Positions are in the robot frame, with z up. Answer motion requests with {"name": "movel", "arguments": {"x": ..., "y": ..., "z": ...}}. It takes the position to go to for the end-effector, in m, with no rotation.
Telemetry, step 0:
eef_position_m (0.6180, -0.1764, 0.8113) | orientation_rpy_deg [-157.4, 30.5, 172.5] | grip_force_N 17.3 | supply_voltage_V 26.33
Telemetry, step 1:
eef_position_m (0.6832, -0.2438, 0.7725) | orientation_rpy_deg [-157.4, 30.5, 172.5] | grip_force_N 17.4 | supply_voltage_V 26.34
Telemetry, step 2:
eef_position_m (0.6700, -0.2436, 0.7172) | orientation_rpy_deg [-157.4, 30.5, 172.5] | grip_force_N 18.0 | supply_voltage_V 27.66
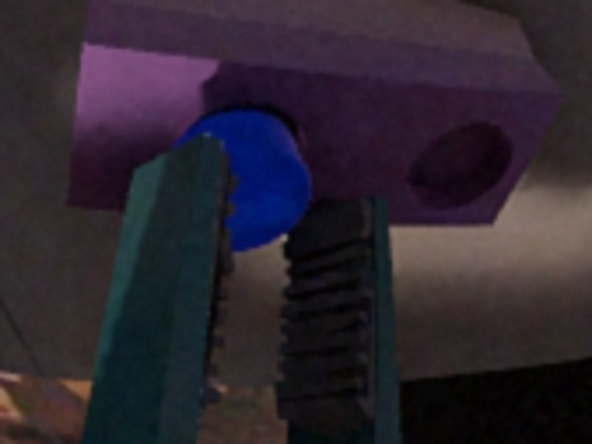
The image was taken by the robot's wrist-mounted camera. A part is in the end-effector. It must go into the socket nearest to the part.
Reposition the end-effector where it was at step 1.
{"name": "movel", "arguments": {"x": 0.6832, "y": -0.2438, "z": 0.7725}}
